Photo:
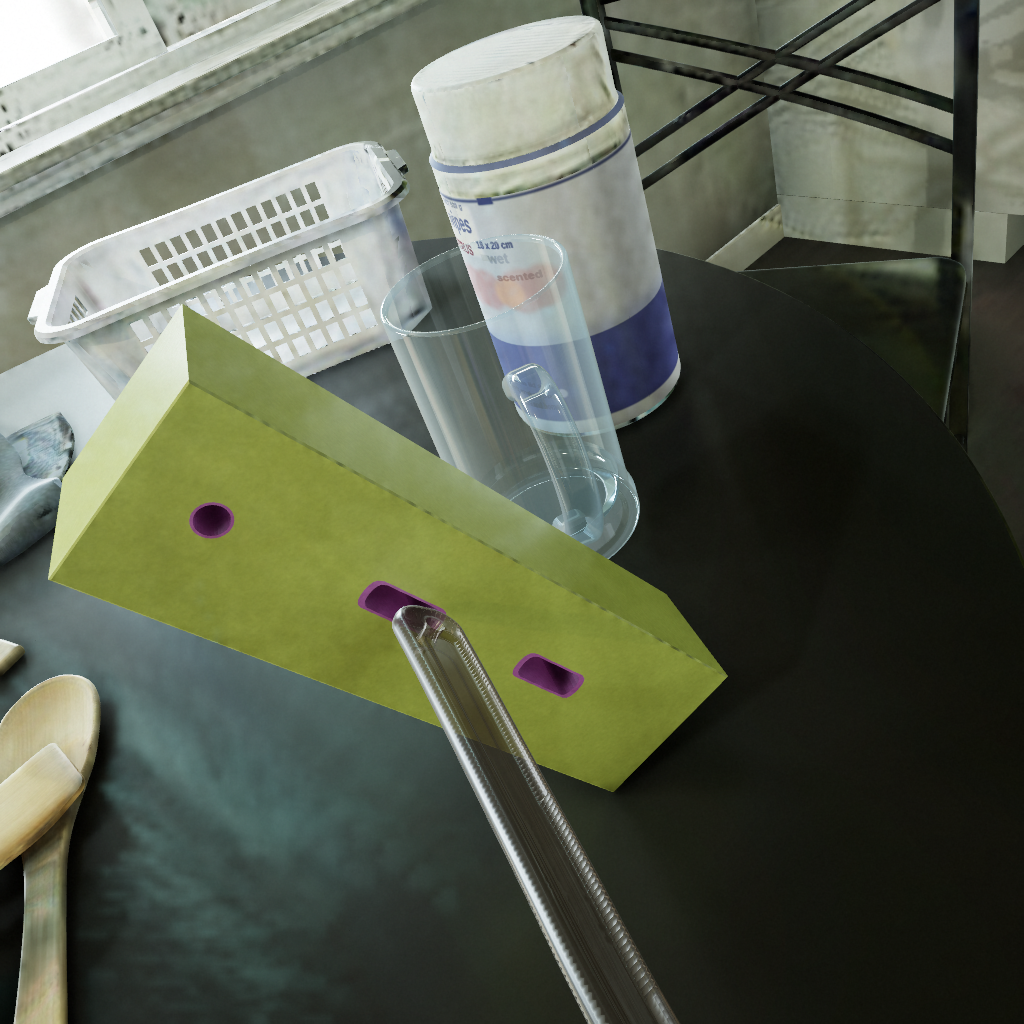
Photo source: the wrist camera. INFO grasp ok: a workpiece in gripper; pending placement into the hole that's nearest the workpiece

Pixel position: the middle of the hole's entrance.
[403, 608]
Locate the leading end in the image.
[418, 612]
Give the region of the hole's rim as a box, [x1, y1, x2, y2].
[360, 581, 444, 634]
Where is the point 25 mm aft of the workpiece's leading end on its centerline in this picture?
[445, 663]
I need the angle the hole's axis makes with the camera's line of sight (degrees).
41
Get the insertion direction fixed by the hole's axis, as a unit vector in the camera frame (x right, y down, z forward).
[-0.32, -0.53, 0.79]
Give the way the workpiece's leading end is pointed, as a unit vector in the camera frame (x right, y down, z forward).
[-0.38, -0.49, 0.78]
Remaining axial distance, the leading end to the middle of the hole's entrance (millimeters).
4.5 mm
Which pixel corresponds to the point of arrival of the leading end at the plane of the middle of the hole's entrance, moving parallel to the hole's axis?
[415, 603]
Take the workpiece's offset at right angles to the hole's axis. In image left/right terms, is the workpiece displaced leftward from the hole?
No
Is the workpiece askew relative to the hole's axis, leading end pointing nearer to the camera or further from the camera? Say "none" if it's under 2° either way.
none
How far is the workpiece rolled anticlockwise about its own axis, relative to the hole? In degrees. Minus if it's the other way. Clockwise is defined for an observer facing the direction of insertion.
12
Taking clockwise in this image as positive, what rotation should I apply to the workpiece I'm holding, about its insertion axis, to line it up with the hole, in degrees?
+12°
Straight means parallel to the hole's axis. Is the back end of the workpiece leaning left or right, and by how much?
Right, 4°
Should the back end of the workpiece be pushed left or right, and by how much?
Left, 4°
